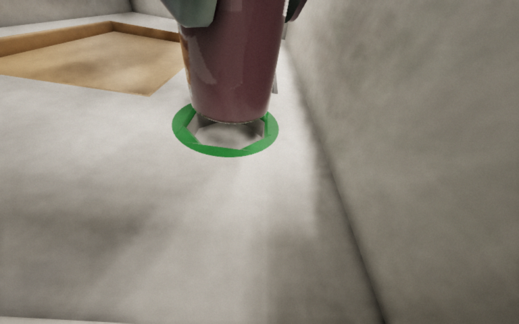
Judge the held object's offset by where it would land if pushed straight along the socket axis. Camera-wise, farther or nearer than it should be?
Farther
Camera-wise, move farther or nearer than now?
Nearer
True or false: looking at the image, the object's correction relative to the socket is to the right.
False
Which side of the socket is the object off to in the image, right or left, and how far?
Right, 1 mm
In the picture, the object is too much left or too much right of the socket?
Too much right
